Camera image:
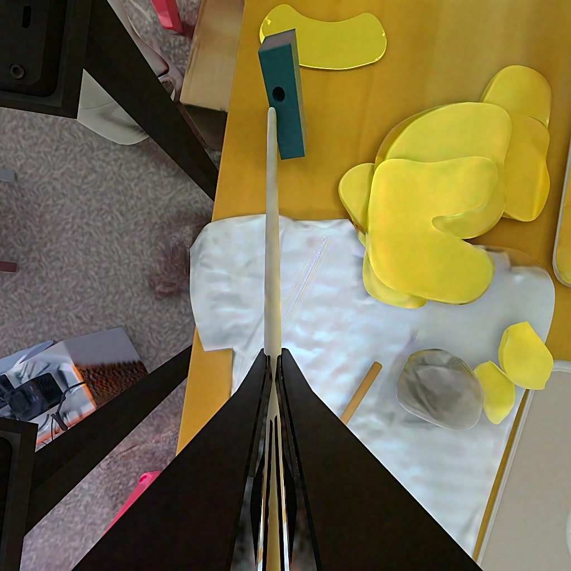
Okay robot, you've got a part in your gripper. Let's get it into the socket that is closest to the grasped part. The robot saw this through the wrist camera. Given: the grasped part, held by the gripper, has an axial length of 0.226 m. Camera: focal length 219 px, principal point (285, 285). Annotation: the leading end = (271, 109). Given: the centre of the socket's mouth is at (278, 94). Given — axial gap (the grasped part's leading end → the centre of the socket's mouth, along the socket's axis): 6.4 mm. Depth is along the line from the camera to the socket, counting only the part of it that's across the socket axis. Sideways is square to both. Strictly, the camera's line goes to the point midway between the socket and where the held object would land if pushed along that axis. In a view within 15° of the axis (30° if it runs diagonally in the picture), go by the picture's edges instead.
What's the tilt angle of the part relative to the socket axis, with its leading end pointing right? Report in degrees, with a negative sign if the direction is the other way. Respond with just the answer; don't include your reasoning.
-11
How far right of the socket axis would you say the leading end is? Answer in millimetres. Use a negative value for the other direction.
-1.3
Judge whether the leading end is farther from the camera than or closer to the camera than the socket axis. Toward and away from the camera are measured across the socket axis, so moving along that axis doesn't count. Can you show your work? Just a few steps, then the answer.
Leading end at (271, 109), socket at (278, 94)
Gap along the axis ≈ 6.4 mm
Pushed straight in, it lands at (273, 104)
Its miss has a component of 11.4 px farther from the camera
Scale that way ≈ 1.97 px/mm
Offset = 11.4 / 1.97 = 5.8 mm
=> Farther
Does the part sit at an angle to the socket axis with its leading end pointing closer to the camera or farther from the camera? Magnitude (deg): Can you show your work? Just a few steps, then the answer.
Leading end at (271, 109)
50 mm back along its center line: (272, 179)
If it were straight, that would be at (257, 157)
The difference has a component of 16.6 px farther from the camera
At about 1.82 px/mm, that's 16.6 / 1.82 = 9.1 mm
Its tail end leans asin(9.1 / 50) = 10° that way, so its leading end points closer to the camera
=> Closer, 10 deg
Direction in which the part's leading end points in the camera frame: [-0.02, -0.96, 0.27]
